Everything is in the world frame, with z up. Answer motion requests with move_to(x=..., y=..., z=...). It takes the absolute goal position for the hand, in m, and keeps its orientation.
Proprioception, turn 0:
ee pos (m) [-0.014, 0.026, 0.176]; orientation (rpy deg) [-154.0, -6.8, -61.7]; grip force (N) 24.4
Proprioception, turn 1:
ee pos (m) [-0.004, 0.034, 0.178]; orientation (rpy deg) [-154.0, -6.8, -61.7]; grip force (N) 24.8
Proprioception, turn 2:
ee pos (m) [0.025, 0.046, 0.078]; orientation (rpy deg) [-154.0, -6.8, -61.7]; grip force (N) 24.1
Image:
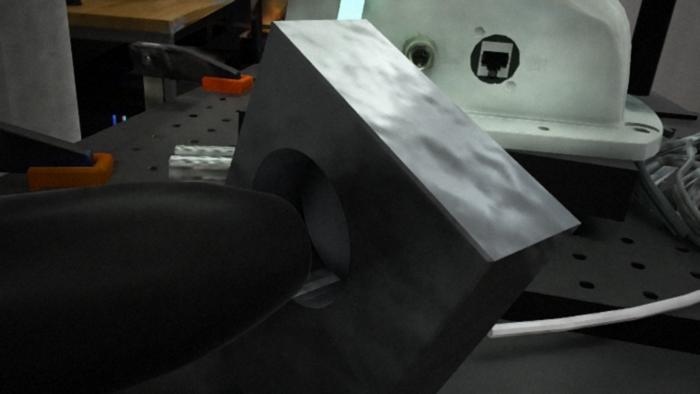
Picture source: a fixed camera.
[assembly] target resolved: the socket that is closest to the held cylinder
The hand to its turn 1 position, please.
move_to(x=-0.004, y=0.034, z=0.178)
